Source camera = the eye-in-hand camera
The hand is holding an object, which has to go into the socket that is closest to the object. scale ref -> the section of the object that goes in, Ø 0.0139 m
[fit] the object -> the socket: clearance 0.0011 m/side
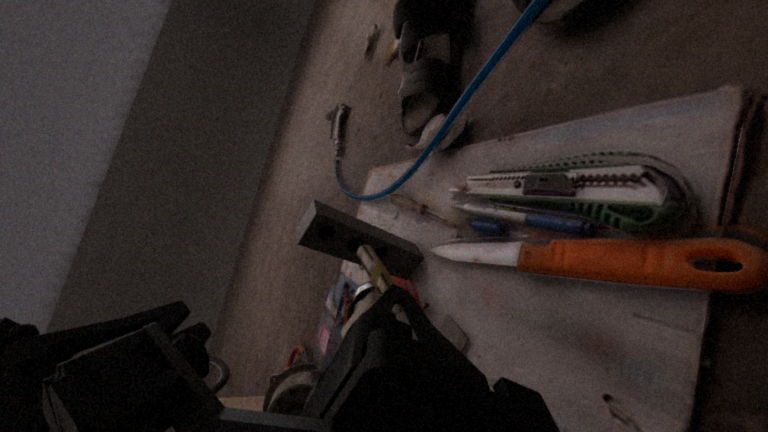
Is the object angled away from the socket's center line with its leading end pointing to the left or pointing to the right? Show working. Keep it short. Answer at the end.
Leading end at [361, 247]
50 mm back along its center line: [388, 289]
If it were straight, that would be at [379, 288]
The difference has a component of 8.5 px to the right
At about 1.4 px/mm, that's 8.5 / 1.4 = 6.1 mm
Its tail end leans asin(6.1 / 50) = 7° that way, so its leading end points to the left
Answer: Left
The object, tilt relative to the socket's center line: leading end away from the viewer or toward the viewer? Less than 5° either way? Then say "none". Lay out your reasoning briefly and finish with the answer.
If it were straight, the object would be seen about 39° from end-on
It's seen about 47° from end-on
Its tail end leans 47 - 39 = 8° away from the viewer, so its leading end points toward the viewer
Answer: Toward
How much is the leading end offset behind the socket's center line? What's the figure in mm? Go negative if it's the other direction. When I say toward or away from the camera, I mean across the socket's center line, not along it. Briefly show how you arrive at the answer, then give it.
Leading end at [361, 247], socket at [355, 244]
Gap along the axis ≈ 14.1 mm
Pushed straight in, it lands at [358, 238]
Its miss has a component of 4.2 px toward the viewer
Scale that way ≈ 0.87 px/mm
Offset = 4.2 / 0.87 = 4.8 mm
Answer: -4.8
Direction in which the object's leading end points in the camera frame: [-0.45, -0.53, 0.72]
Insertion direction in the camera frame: [-0.31, -0.48, 0.82]
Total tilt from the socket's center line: 10°
